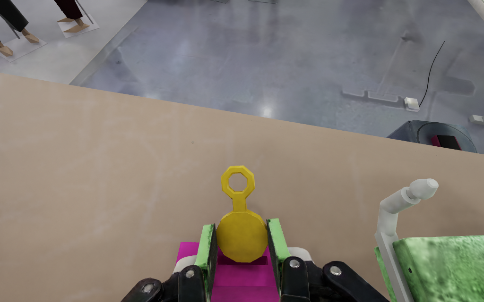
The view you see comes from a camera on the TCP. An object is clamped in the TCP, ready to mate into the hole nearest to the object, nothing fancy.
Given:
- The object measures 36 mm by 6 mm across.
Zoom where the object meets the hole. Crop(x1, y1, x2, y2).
crop(150, 132, 320, 302)
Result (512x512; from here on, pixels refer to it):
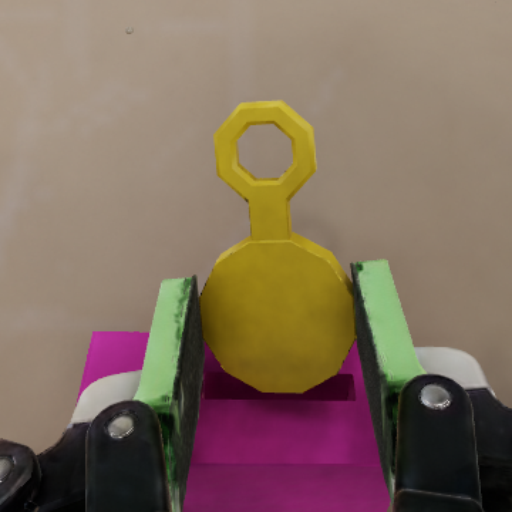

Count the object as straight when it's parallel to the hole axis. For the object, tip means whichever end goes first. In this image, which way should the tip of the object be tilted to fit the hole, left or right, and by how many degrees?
Left, 12 degrees

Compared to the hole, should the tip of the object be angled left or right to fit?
Left.

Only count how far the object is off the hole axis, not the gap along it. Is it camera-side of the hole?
Yes.

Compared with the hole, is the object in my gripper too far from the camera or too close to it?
It's too close to the camera.

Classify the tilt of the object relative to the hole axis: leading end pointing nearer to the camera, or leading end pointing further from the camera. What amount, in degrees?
29° nearer

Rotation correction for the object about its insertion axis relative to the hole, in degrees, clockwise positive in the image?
-11

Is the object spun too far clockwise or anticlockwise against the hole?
clockwise

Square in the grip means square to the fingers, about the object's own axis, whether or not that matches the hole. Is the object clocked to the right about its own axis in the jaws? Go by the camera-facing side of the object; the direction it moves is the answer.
no
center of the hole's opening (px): (279, 386)
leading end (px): (284, 386)
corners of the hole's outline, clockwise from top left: (204, 371), (353, 373), (356, 400), (202, 399)
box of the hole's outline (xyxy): [202, 371, 356, 400]
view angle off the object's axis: 59°
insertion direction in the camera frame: [-0.07, 0.83, 0.55]
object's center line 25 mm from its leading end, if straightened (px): (293, 322)
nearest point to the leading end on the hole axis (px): (280, 376)
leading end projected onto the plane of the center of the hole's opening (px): (282, 395)
